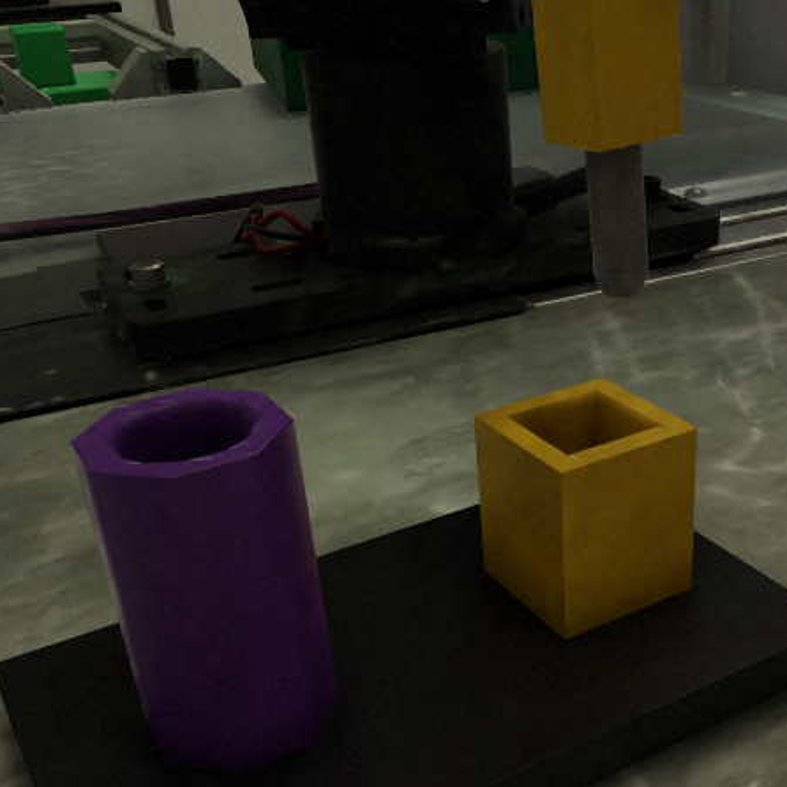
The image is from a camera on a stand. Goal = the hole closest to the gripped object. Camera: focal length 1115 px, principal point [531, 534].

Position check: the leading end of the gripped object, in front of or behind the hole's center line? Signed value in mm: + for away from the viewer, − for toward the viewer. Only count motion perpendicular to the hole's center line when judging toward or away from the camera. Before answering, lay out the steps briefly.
Lower end at [622, 293], hole at [583, 420]
Gap along the axis ≈ 21.7 mm
Pushed straight in, it lands at [622, 426]
Its miss has a component of 6.2 px toward the viewer
Scale that way ≈ 2.64 px/mm
Offset = 6.2 / 2.64 = 2.3 mm
So: -2.3
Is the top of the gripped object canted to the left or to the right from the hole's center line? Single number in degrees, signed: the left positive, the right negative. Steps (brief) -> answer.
Lower end at [622, 293]
30 mm back along its center line: [608, 76]
If it were straight, that would be at [622, 76]
The difference has a component of 14.2 px to the left
At about 7.44 px/mm, that's 14.2 / 7.44 = 1.9 mm
Its top leans asin(1.9 / 30) = 4° that way, so its lower end points to the right
So: 4
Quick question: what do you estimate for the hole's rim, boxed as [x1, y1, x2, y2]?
[510, 391, 657, 453]
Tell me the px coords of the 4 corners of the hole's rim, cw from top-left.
[510, 416], [596, 391], [657, 424], [568, 453]
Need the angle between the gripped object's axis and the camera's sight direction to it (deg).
73°
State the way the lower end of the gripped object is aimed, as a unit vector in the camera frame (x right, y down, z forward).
[0.10, 0.87, 0.49]
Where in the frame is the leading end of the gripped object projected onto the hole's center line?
[580, 288]
